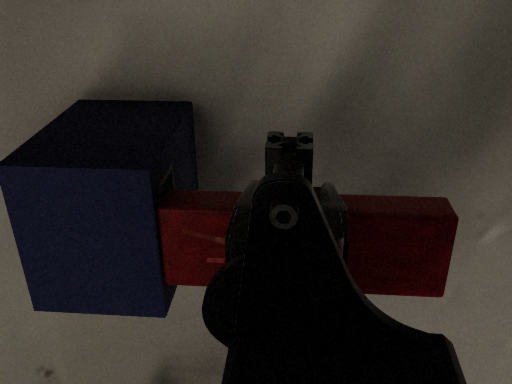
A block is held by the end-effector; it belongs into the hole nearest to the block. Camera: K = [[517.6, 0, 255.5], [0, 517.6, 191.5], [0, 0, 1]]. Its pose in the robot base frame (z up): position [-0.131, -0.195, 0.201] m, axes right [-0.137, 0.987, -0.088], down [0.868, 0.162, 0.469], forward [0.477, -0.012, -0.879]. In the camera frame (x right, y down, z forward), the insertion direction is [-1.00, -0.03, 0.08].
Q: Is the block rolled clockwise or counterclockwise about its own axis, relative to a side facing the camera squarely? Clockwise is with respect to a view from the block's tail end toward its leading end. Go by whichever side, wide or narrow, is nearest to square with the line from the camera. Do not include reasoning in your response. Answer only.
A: counterclockwise

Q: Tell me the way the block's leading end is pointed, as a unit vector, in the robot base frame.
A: [0.13, -0.99, 0.00]

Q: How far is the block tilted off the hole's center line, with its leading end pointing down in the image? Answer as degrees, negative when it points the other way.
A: -1

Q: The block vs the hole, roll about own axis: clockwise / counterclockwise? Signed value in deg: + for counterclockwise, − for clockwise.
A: -3

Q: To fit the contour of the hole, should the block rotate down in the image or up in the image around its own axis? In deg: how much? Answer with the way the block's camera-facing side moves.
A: 3° down

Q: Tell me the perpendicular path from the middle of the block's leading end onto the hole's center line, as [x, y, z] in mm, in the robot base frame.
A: [-0.1, 0.0, -9.3]

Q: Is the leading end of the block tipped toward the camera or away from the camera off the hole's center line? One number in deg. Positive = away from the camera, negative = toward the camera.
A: 0

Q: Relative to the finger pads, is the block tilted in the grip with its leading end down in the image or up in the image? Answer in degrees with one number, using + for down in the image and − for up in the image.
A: -1

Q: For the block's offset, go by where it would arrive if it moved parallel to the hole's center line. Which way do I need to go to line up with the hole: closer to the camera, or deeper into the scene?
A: Deeper into the scene.

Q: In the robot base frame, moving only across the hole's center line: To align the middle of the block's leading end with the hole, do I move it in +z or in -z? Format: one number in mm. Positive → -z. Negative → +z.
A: 9.3

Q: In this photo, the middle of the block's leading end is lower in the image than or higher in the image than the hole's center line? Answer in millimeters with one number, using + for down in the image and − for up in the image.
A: 5.1

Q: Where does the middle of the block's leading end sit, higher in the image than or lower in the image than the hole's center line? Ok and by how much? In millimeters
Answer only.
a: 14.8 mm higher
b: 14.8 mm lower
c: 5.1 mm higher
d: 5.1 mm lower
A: d

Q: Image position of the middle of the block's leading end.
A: [165, 236]

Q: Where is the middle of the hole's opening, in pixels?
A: [170, 221]

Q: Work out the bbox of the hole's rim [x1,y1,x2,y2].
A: [159, 168, 179, 275]

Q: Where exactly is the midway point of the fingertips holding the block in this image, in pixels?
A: [289, 234]

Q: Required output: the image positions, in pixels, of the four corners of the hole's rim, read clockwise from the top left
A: [171, 168], [179, 247], [168, 275], [159, 192]

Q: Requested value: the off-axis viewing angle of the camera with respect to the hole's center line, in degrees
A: 76

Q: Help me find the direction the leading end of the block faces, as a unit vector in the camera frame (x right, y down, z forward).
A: [-1.00, -0.05, 0.08]

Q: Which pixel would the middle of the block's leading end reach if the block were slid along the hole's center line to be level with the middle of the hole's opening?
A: [163, 236]
